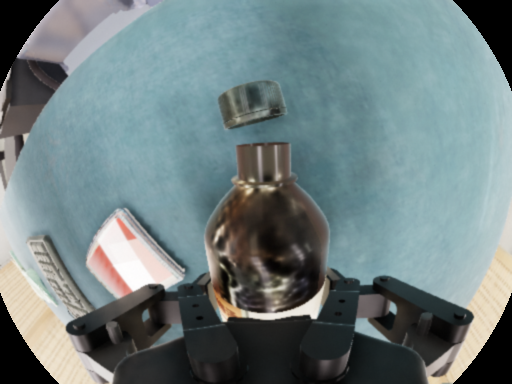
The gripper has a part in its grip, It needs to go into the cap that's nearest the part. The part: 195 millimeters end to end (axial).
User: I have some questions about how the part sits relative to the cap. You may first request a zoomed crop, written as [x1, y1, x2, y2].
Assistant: [120, 40, 390, 310]
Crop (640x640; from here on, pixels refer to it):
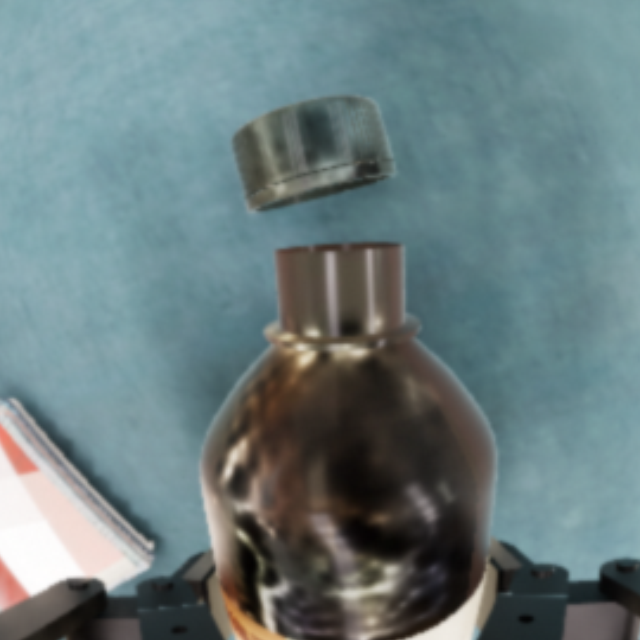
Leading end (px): (338, 246)
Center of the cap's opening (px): (322, 192)
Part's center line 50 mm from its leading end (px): (349, 474)
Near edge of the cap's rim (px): (321, 187)
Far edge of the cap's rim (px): (323, 196)
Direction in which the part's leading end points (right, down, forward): [-0.06, -0.95, -0.30]
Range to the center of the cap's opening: 9.0 cm
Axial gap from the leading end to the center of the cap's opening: 11.0 mm
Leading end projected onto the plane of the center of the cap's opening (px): (323, 191)
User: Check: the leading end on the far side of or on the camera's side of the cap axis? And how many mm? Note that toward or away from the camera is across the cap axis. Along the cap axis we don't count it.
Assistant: Hard to tell from this view: somewhere between 24.0 mm to the camera's side and 5.0 mm to the far side. A closer look or another angle would help.
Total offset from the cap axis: 2.4 mm
